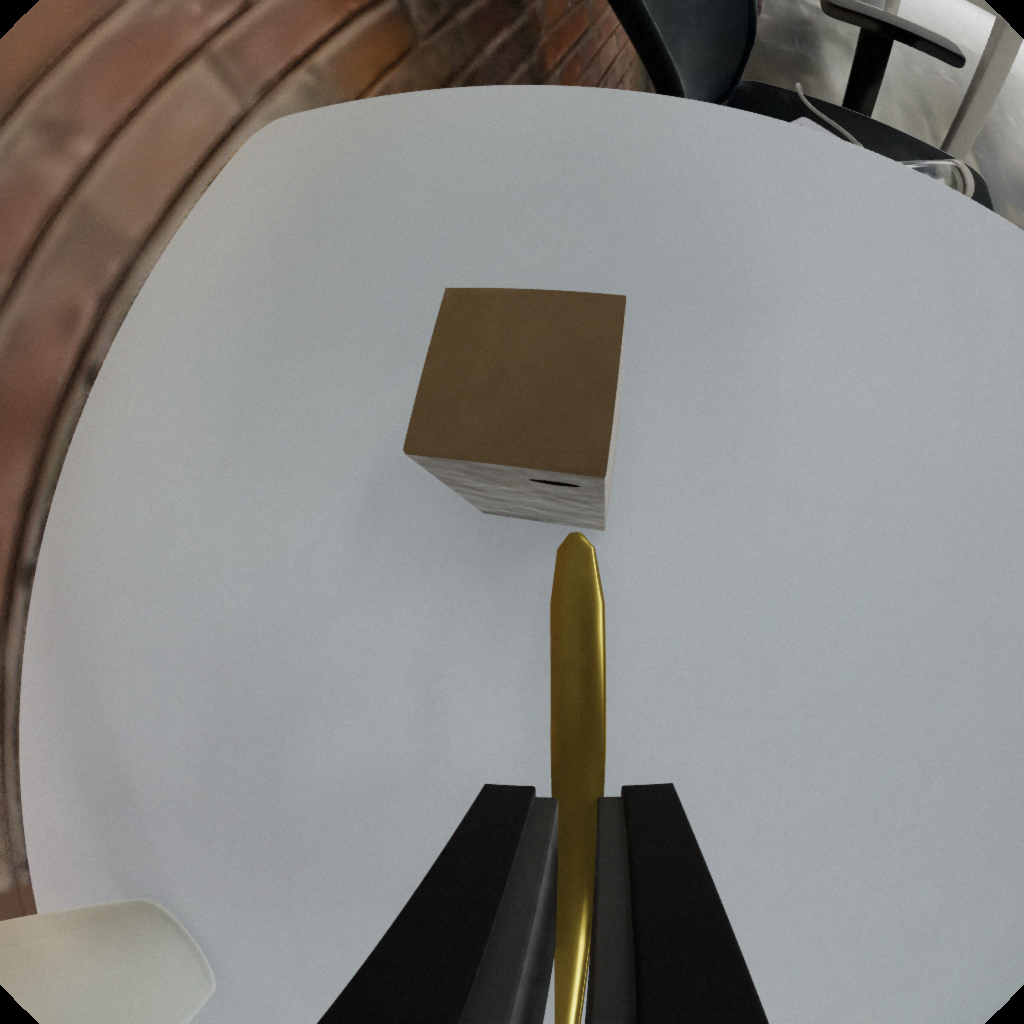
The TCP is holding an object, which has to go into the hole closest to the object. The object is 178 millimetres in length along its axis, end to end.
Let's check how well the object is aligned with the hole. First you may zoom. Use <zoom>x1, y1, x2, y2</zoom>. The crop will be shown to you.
<zoom>320, 410, 710, 800</zoom>
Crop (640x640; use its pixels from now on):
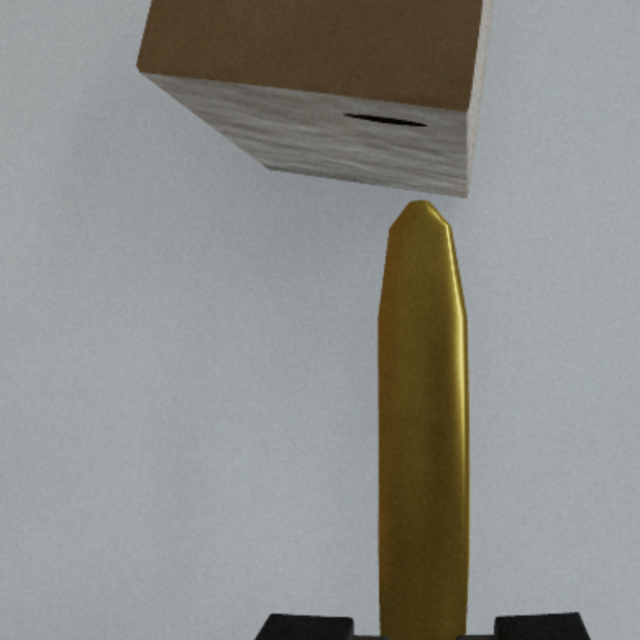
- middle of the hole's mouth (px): [384, 120]
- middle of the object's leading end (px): [419, 201]
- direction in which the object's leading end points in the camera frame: [-0.01, -0.98, 0.21]
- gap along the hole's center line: 7.4 mm
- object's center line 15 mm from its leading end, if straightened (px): [386, 393]
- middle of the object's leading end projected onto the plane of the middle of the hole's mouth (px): [433, 110]
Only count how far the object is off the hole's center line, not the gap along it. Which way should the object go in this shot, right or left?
It should go left.
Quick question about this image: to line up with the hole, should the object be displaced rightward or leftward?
It should be displaced leftward.
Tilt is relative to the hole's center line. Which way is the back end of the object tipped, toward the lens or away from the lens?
Toward the lens
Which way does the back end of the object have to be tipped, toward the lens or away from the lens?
Away from the lens
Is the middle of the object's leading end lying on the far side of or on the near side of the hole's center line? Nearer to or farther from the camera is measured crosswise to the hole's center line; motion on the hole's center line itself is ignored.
near side
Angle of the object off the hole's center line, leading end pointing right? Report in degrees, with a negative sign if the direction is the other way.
-11
